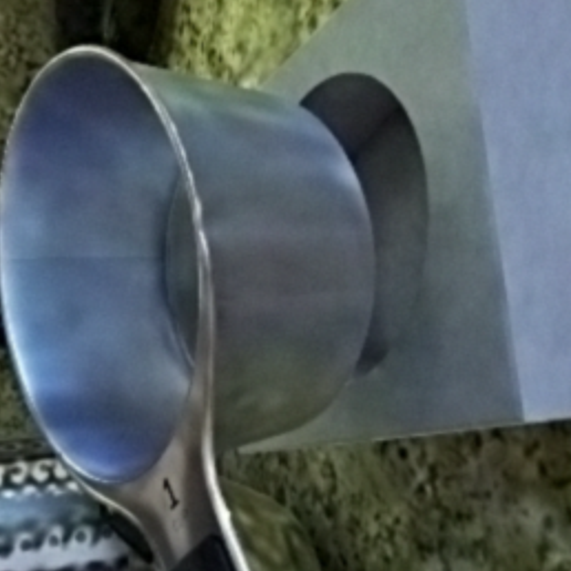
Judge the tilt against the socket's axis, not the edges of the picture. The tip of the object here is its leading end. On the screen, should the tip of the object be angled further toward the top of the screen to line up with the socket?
No
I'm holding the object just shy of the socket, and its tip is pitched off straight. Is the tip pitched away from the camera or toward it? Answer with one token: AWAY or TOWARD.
AWAY
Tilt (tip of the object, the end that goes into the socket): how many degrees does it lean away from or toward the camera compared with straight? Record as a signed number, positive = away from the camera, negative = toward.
12°
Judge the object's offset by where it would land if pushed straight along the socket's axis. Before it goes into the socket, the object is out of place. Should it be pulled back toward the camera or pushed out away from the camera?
Pushed out
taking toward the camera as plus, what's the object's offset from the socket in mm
+13.7 mm
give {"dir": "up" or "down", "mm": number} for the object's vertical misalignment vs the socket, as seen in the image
{"dir": "down", "mm": 10.0}
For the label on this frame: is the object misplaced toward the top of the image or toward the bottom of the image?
Bottom
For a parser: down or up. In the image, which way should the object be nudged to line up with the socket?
up
